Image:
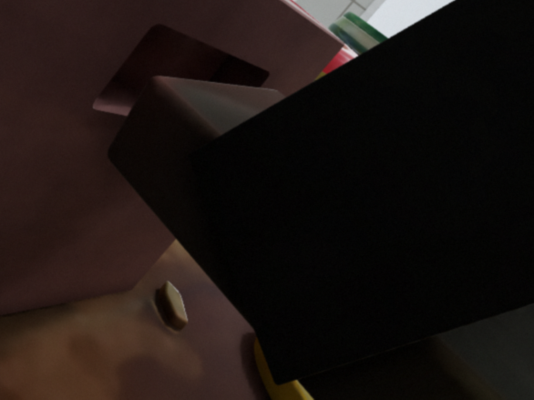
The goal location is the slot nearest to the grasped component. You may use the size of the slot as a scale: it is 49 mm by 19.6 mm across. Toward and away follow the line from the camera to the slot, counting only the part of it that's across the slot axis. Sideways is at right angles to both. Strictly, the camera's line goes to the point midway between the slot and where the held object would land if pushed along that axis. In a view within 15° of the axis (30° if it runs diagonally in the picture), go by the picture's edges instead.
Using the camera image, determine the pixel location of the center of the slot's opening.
(193, 88)

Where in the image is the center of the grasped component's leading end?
(199, 115)

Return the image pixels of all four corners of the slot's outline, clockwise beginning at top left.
(155, 21), (272, 73), (220, 134), (88, 108)

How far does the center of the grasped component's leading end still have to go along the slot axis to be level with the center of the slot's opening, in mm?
4.9 mm

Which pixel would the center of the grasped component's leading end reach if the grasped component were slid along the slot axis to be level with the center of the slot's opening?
(184, 99)

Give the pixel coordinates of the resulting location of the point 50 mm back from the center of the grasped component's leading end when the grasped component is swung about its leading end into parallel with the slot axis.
(399, 332)

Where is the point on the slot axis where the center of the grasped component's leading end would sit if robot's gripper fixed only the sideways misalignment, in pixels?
(208, 103)

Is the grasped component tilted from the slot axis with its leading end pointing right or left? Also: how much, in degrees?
left, 4°

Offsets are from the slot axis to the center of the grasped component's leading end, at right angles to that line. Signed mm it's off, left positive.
3.0 mm

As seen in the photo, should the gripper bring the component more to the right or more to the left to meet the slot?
It should bring it more to the right.

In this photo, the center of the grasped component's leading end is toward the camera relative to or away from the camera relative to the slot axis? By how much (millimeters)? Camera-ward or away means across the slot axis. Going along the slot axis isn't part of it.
away, 0.8 mm

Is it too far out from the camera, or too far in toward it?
Too far out from the camera, 0.8 mm.

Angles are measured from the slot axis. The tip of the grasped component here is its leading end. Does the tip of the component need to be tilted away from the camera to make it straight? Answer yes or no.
no

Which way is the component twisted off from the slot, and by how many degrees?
Counterclockwise, 7°

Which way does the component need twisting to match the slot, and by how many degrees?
Clockwise, 7°

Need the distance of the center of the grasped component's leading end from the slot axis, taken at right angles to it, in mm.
3.1 mm
